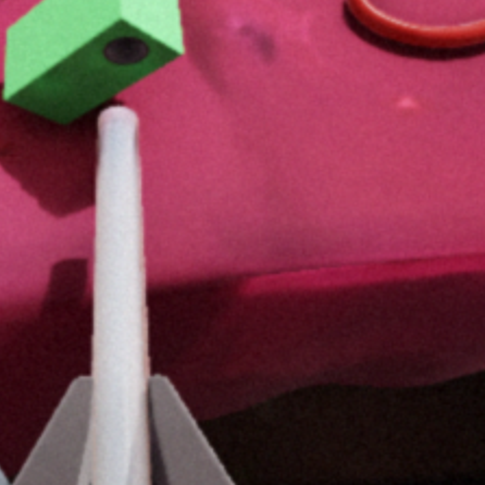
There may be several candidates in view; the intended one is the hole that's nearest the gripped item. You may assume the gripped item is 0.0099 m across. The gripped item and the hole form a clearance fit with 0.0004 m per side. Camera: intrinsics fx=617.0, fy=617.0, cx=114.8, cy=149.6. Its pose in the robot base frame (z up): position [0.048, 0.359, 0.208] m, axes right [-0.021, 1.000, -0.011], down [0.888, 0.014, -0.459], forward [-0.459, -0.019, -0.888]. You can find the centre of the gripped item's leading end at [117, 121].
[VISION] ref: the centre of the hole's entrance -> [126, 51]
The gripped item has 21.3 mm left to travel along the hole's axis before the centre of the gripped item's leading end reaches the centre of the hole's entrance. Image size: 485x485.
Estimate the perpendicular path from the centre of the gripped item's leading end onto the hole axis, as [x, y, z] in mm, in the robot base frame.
[-0.2, 3.1, 0.1]
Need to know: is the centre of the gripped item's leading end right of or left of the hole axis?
left
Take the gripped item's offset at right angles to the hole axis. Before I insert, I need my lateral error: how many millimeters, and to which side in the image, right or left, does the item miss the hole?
3.1 mm, left
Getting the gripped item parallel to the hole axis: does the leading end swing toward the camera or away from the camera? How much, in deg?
toward, 17°
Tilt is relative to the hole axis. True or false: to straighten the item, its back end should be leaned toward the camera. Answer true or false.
false
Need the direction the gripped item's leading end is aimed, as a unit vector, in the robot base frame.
[-0.96, -0.03, -0.29]
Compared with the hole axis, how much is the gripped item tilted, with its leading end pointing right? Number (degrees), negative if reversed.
1
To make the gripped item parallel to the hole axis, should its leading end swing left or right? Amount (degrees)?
left, 1°
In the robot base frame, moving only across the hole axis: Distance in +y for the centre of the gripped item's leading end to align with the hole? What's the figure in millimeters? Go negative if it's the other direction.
3.1
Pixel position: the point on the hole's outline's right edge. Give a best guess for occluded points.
[146, 50]
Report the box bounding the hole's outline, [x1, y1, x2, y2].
[106, 39, 146, 63]
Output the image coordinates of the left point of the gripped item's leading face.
[98, 121]
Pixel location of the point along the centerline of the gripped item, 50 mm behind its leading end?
[119, 296]
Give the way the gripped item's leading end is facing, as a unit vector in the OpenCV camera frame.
[0.00, -0.72, 0.70]
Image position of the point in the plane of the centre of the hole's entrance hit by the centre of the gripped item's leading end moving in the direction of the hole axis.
[114, 52]
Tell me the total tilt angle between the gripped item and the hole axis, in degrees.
17°
